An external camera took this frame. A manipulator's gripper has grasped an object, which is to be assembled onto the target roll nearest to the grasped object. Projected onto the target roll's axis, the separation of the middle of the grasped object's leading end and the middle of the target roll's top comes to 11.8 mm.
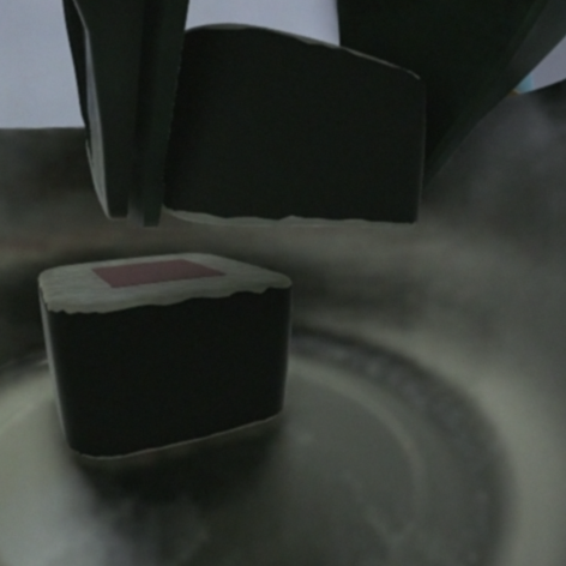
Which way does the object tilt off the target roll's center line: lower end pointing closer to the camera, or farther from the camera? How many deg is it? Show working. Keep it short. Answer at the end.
If it were straight, the object would be seen about 89° from end-on
It's seen about 84° from end-on
Its back end leans 89 - 84 = 5° closer to the camera, so its lower end points farther from the camera
Answer: Farther, 5 degrees
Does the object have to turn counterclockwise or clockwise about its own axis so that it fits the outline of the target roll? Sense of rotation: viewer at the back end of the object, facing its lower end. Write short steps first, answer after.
Across its lower end, its midline runs from (146,208) to (354,209)
Matched to the target roll, that would run from (148,209) to (349,208)
So it's rolled about 4° clockwise
Answer: Counterclockwise
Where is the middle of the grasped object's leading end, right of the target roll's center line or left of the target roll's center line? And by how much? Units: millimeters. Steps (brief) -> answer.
Lower end at (265,206), target roll at (150,270)
Gap along the axis ≈ 11.8 mm
Pushed straight on, it lands at (265,274)
Its miss has a component of 114.9 px right
Scale that way ≈ 5.56 px/mm
Offset = 114.9 / 5.56 = 20.7 mm
Answer: Right, 20.7 mm
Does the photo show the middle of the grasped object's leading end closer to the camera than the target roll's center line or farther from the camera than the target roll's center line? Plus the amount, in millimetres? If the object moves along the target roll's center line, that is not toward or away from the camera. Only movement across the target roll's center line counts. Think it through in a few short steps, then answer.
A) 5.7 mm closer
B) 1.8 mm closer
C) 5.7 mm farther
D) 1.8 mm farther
Lower end at (265,206), target roll at (150,270)
Gap along the axis ≈ 11.8 mm
Pushed straight on, it lands at (265,274)
Its miss has a component of 5.7 px closer to the camera
Scale that way ≈ 1.0 px/mm
Offset = 5.7 / 1.0 = 5.7 mm
Answer: A
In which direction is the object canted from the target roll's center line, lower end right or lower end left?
Left
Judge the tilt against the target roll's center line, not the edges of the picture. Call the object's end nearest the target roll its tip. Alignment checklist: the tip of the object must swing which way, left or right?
right
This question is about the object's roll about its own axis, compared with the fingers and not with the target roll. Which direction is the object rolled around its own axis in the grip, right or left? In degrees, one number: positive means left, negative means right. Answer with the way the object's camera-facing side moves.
0
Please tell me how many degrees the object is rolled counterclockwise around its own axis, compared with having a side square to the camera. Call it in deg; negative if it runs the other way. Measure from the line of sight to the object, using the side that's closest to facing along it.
31
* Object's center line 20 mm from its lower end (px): (267,89)
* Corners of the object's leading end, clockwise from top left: (120,197), (296,196), (437,232), (194,230)
